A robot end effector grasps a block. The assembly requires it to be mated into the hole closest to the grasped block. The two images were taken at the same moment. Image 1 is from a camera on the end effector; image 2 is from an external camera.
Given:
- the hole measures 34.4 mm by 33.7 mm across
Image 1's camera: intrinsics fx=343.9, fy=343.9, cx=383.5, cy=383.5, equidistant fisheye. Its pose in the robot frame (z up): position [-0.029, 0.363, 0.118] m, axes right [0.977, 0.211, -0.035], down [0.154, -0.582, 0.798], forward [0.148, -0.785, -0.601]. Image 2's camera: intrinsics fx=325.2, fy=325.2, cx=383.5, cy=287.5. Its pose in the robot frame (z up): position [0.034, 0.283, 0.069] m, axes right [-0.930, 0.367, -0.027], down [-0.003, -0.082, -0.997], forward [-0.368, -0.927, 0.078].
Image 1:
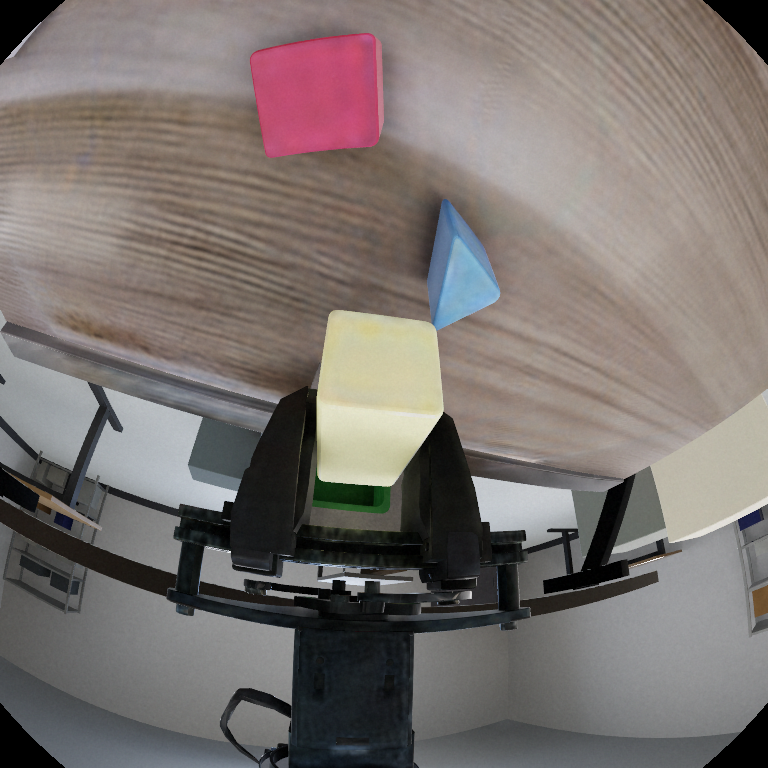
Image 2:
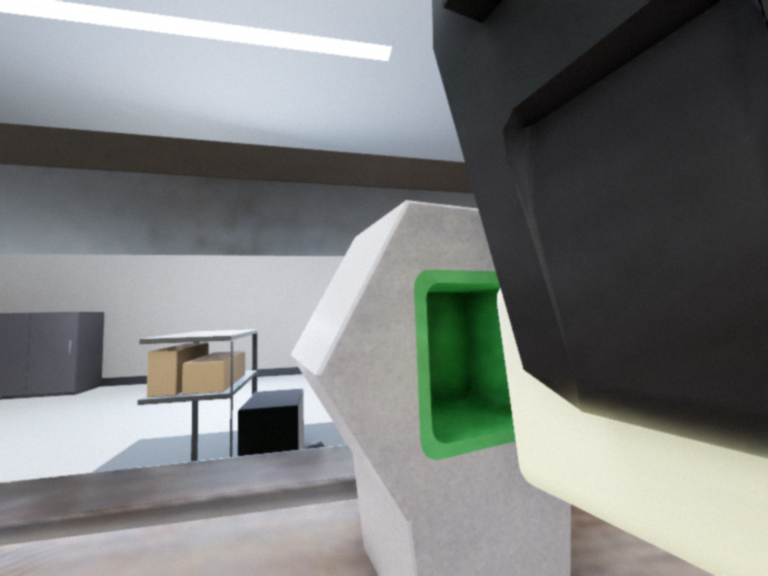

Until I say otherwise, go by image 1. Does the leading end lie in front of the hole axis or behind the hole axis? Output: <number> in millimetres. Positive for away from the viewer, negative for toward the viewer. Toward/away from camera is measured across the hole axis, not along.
-0.1

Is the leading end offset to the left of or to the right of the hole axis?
Right

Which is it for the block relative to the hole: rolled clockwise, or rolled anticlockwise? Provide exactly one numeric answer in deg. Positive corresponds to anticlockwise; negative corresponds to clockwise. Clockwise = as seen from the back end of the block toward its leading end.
+1

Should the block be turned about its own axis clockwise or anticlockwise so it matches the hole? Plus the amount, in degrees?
Clockwise, 1 degree

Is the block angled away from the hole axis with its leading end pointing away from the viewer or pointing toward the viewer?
Away

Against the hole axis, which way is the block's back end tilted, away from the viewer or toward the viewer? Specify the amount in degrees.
Toward, 4 degrees
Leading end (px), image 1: (357, 448)
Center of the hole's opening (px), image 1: (347, 467)
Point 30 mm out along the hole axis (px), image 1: (355, 437)
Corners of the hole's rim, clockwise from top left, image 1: (315, 429), (385, 438), (383, 507), (305, 499)
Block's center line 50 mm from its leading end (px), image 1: (377, 380)
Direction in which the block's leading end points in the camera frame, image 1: [-0.17, 0.52, 0.83]
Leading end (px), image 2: (570, 369)
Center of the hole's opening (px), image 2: (491, 356)
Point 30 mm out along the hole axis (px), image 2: (632, 379)
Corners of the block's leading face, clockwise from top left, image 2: (490, 283), (609, 280), (639, 443), (517, 488)
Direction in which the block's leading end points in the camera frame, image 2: [-0.40, 0.16, 0.90]
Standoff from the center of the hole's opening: 21.6 mm
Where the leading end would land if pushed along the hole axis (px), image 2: (484, 355)
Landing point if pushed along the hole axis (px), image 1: (352, 468)

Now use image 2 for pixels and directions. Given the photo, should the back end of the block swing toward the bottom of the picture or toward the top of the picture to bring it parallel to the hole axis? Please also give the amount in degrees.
Down, 4 degrees
